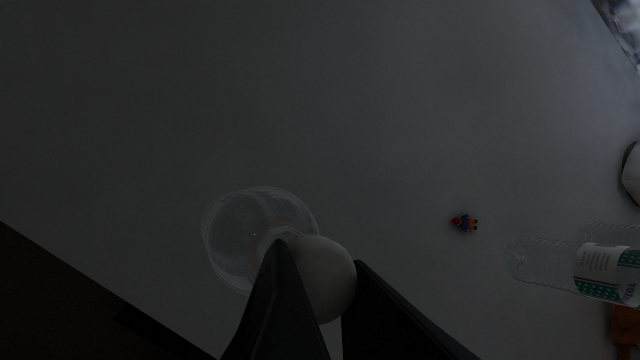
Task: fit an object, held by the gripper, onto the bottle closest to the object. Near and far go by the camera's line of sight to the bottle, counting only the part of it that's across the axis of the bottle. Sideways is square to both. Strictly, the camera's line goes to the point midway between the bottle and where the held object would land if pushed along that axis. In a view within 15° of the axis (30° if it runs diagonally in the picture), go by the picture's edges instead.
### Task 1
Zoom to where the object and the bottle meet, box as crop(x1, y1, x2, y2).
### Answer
crop(250, 200, 380, 330)
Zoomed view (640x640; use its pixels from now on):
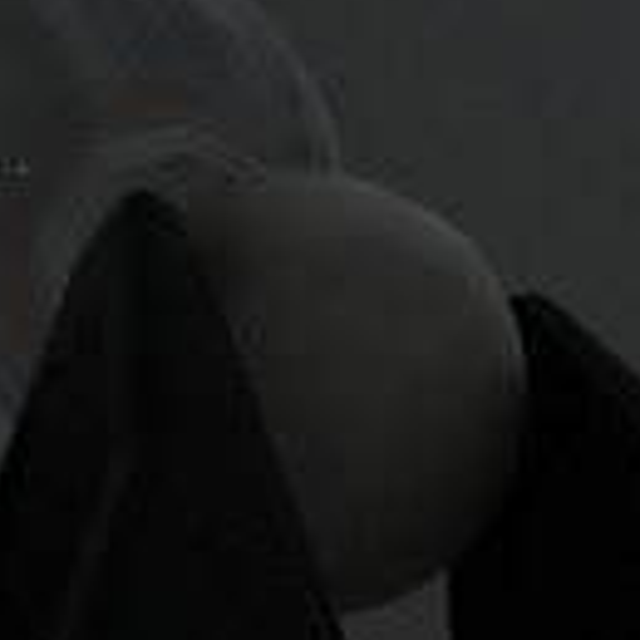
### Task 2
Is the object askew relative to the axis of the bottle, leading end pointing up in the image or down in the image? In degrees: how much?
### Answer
up, 1°
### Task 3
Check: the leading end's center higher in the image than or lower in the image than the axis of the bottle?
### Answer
lower
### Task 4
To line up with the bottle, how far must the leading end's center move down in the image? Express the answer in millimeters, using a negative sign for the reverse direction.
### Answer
-3.4
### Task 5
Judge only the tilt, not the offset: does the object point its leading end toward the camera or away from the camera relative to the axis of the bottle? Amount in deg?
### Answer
away, 1°
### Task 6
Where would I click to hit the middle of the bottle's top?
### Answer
(184, 258)
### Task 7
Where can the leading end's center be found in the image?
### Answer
(288, 367)
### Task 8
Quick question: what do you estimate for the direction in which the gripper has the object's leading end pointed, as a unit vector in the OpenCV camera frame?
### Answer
[-0.34, 0.05, 0.94]
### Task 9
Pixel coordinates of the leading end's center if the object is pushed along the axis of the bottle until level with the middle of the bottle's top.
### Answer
(165, 291)
